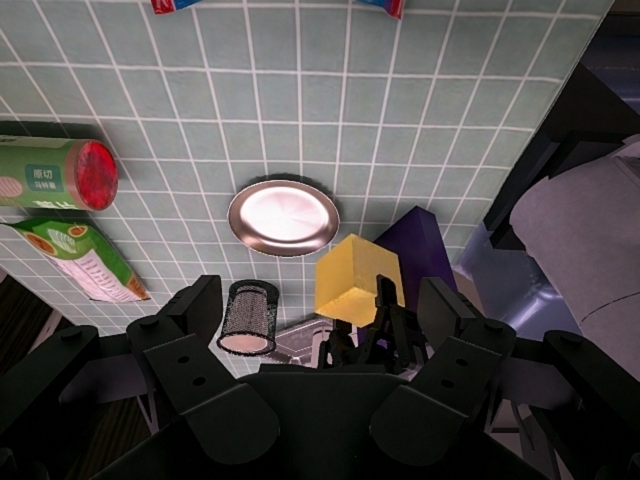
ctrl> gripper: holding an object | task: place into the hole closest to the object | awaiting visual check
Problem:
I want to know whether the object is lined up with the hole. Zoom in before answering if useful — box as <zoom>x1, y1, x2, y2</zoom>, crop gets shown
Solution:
<zoom>280, 210, 430, 360</zoom>
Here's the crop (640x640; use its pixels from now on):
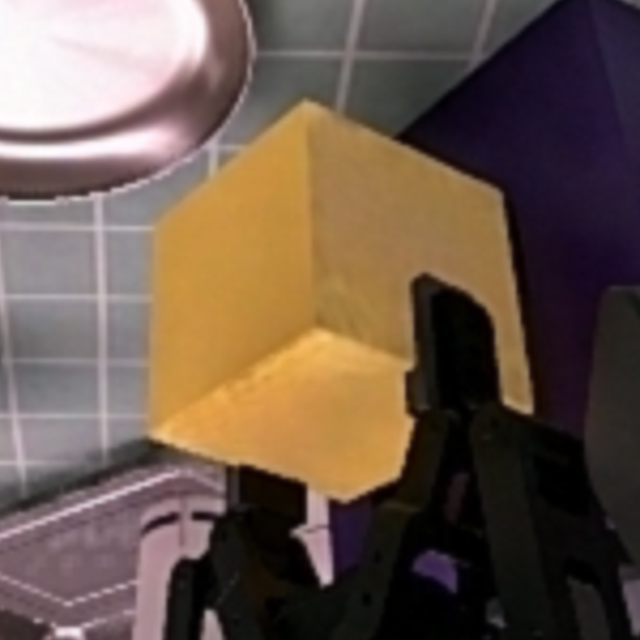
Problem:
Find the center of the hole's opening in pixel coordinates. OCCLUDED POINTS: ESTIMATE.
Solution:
(442, 360)
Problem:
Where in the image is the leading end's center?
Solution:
(423, 348)
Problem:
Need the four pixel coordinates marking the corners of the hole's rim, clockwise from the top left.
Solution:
(354, 313), (512, 197), (554, 419), (374, 521)
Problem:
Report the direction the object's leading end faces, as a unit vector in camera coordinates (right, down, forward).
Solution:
[0.81, 0.37, 0.45]
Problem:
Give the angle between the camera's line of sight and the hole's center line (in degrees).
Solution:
52.5°
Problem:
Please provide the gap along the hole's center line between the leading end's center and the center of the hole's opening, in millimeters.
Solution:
9.6 mm
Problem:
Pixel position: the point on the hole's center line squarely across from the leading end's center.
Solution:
(416, 351)
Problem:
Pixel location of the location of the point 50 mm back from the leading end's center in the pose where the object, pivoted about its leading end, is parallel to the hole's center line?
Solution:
(277, 298)
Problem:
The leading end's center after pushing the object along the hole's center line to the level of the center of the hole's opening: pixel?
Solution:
(450, 357)
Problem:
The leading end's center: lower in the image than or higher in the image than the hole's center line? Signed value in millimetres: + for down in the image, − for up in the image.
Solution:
-1.5
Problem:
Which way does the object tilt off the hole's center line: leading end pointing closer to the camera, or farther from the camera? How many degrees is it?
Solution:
Farther, 2.8°
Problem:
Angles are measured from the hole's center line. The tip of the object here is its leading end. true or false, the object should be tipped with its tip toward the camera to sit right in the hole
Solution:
true
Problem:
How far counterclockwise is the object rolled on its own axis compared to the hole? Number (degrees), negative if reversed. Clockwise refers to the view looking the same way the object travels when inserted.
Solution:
-1.6
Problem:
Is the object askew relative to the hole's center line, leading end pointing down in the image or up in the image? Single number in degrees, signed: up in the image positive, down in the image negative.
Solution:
-2.7
